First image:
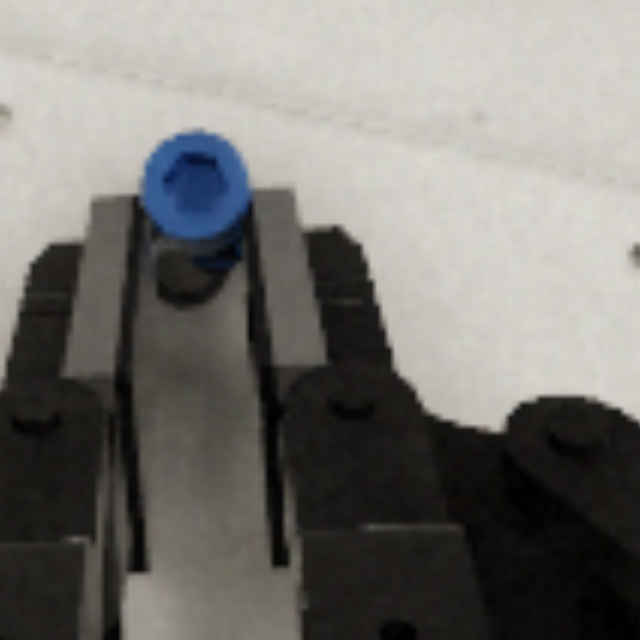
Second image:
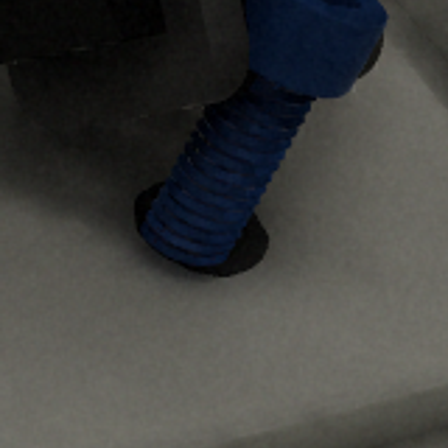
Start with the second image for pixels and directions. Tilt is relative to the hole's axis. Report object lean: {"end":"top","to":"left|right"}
{"end":"top","to":"right"}
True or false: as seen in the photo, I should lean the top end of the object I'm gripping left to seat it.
True
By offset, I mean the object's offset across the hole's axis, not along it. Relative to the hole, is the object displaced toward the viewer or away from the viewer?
Toward the viewer
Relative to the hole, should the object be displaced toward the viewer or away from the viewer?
Away from the viewer
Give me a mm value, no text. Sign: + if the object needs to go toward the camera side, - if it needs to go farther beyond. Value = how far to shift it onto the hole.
-4.6
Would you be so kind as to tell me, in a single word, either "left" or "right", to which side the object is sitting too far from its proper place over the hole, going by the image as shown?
left
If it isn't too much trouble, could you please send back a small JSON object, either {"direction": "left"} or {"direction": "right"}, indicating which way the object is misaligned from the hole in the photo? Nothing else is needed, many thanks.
{"direction": "left"}
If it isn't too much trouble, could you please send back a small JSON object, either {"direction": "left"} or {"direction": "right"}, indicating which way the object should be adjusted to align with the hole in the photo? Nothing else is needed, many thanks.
{"direction": "right"}
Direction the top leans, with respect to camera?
Away from the camera.
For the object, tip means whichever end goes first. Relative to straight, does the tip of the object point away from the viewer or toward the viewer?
toward
